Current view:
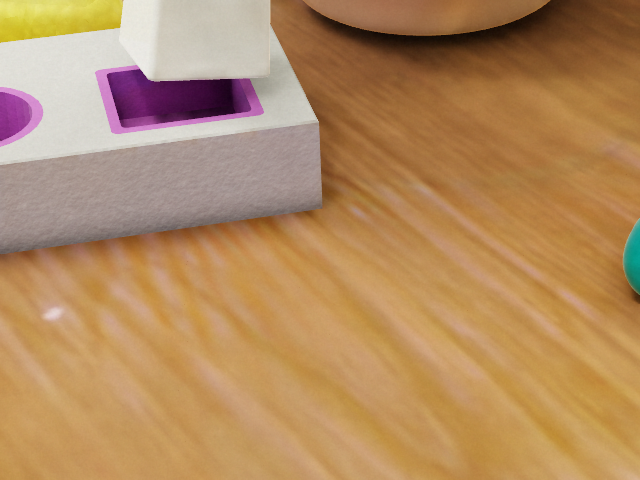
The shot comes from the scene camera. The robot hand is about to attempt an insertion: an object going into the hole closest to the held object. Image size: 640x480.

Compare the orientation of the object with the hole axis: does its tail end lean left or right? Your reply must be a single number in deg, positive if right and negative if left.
8

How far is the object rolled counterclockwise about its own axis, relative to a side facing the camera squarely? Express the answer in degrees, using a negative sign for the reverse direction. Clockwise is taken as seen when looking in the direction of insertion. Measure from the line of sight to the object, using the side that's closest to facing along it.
17

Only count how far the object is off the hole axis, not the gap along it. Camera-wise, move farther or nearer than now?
Nearer

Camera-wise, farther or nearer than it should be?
Farther

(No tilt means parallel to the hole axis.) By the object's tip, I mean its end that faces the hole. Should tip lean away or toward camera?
away

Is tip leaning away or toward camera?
toward

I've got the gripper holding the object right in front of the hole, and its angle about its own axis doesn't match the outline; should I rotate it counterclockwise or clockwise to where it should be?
Rotate it 7° clockwise.

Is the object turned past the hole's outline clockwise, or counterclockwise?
counterclockwise
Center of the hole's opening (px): (177, 91)
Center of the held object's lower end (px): (193, 59)
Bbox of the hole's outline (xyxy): [105, 57, 252, 128]
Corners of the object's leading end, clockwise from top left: (117, 41), (233, 38), (271, 78), (148, 82)
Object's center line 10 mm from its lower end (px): (195, 25)
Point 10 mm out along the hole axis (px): (174, 59)
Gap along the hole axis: 7.6 mm
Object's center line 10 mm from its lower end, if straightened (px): (190, 27)
